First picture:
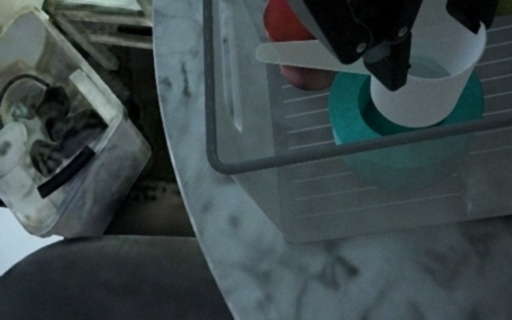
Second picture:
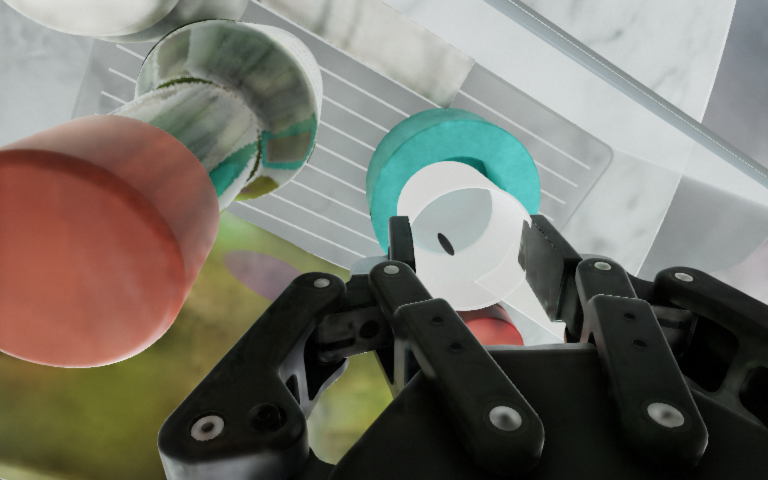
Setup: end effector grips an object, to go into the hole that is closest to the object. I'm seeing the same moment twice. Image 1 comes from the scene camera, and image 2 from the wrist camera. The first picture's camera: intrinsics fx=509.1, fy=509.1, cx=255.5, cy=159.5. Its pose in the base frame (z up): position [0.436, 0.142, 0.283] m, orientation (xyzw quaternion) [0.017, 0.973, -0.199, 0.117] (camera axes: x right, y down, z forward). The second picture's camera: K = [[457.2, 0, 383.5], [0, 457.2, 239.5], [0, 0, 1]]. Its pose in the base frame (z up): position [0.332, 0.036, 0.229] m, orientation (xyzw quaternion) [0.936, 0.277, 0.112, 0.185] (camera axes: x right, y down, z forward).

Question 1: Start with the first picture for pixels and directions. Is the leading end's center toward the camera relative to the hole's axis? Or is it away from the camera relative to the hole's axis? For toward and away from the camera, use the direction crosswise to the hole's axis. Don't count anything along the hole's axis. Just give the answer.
Away
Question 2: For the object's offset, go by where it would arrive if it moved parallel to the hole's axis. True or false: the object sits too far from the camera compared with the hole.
True
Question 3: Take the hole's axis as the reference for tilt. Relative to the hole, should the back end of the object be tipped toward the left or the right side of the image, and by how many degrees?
Toward the left side, 6 degrees
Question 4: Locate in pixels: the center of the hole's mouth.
[403, 99]
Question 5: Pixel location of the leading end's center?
[413, 90]
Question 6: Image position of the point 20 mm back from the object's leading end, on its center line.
[419, 69]
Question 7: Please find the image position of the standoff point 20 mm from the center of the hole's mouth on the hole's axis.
[404, 79]
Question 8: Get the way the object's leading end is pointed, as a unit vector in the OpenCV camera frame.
[0.14, 0.38, 0.92]
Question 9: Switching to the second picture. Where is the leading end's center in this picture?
[445, 209]
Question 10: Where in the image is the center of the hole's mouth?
[457, 207]
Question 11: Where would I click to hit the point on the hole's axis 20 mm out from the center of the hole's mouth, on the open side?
[469, 224]
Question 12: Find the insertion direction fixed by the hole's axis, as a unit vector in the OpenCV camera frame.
[-0.11, -0.41, 0.91]
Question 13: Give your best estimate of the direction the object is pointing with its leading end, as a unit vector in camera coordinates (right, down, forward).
[-0.03, -0.35, 0.94]
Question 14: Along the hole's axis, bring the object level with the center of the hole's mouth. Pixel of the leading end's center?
[444, 207]
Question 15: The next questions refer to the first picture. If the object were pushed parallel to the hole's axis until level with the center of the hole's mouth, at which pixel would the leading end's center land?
[413, 93]
